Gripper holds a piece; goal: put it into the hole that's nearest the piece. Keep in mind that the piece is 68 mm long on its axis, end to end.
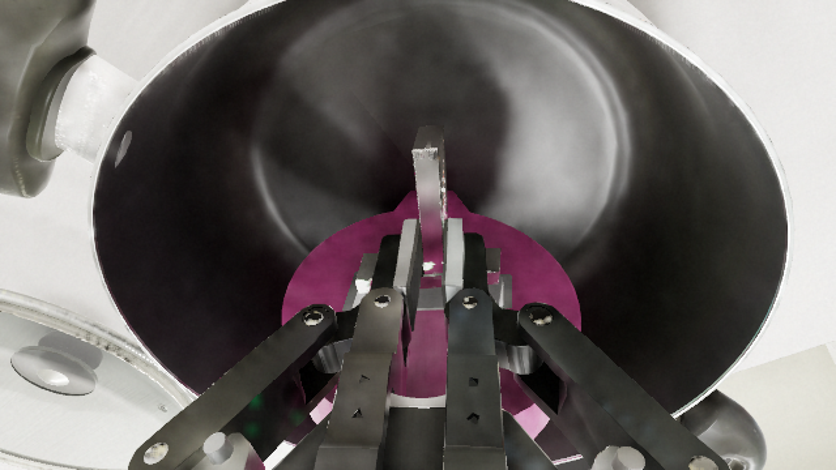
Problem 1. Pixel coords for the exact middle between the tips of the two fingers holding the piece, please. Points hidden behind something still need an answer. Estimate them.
[433, 235]

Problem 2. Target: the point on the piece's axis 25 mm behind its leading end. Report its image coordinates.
[425, 234]

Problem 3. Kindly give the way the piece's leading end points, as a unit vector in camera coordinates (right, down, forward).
[0.09, 0.70, 0.71]

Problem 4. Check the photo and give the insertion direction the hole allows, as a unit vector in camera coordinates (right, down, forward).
[0.00, 0.77, 0.63]

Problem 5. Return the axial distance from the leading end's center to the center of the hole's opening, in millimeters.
8.8

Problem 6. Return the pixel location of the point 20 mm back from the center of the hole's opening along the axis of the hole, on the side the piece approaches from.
[431, 257]

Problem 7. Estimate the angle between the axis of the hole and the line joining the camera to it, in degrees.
44

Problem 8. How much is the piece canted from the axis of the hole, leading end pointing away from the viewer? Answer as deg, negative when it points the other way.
+6

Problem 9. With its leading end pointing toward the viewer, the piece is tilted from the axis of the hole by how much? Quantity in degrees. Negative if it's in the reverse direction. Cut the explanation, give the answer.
-6

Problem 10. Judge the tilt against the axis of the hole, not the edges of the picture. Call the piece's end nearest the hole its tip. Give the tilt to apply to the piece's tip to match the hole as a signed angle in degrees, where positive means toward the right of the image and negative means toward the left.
-5°

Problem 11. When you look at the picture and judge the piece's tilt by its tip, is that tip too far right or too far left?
The tip is too far right.

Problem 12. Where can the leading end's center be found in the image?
[430, 277]

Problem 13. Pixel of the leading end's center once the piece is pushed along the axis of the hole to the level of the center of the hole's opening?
[430, 292]

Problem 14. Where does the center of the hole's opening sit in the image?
[430, 292]
